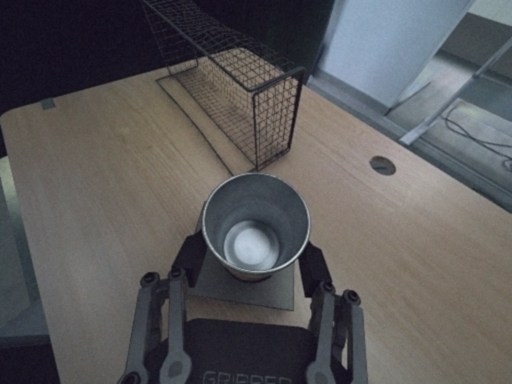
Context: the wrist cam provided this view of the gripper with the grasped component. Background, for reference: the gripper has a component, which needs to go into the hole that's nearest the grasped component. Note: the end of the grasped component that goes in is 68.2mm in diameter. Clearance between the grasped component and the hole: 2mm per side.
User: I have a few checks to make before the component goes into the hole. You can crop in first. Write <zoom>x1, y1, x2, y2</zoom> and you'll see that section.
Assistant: <zoom>180, 180, 300, 300</zoom>
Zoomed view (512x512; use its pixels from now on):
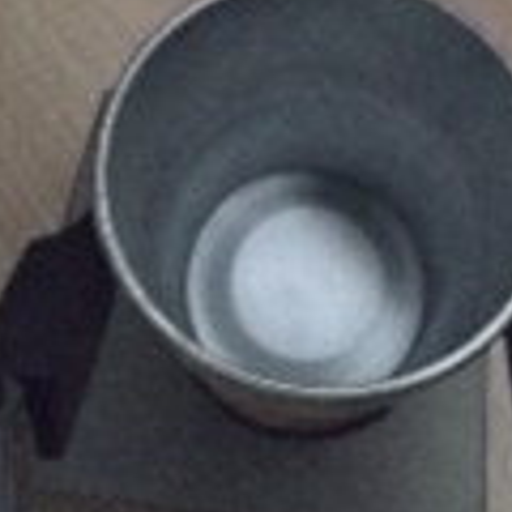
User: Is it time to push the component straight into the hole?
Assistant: Yes. It's lined up and straight, so push it straight in.
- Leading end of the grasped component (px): [307, 283]
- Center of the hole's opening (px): [306, 294]
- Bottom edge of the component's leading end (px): [305, 429]
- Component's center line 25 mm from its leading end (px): [312, 254]
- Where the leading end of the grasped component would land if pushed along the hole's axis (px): [305, 295]
